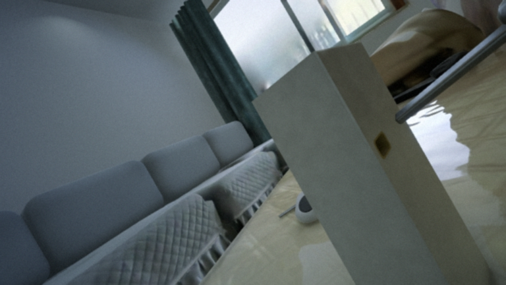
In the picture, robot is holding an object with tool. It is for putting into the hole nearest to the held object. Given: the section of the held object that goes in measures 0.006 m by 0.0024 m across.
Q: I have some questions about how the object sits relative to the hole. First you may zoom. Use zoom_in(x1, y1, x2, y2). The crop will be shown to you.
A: zoom_in(286, 10, 506, 230)
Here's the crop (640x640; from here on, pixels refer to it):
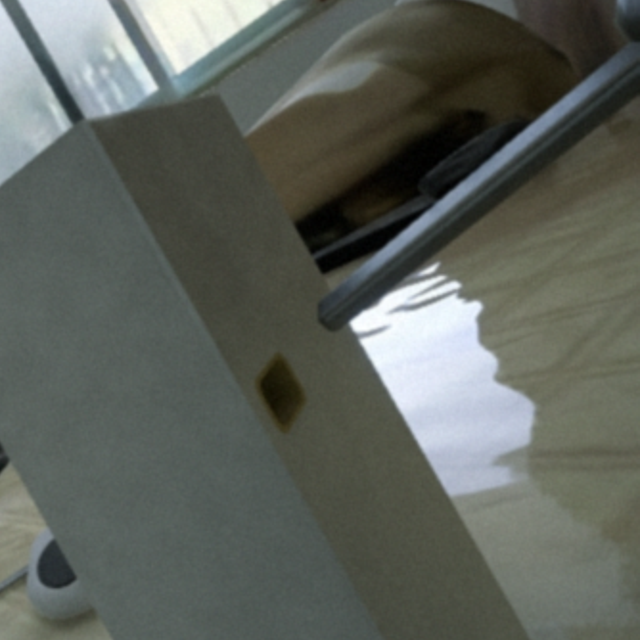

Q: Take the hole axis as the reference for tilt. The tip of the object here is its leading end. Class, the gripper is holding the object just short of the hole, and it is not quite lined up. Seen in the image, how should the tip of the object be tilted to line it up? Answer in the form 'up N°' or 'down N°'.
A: up 20°

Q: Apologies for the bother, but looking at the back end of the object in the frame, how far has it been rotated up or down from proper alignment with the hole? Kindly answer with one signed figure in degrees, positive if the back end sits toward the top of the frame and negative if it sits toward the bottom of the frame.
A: +20°

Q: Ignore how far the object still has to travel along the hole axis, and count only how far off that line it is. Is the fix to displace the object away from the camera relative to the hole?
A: No

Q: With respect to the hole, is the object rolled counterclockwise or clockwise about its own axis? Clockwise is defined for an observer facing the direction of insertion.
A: counterclockwise

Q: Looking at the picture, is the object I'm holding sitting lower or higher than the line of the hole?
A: higher

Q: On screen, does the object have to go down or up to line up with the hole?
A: Down
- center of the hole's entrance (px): [281, 391]
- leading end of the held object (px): [323, 320]
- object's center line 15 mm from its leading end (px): [463, 206]
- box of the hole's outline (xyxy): [260, 359, 301, 425]
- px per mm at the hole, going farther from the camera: 3.8
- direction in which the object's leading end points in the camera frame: [-0.47, 0.64, 0.61]
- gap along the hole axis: 5 mm
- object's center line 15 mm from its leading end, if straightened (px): [501, 252]
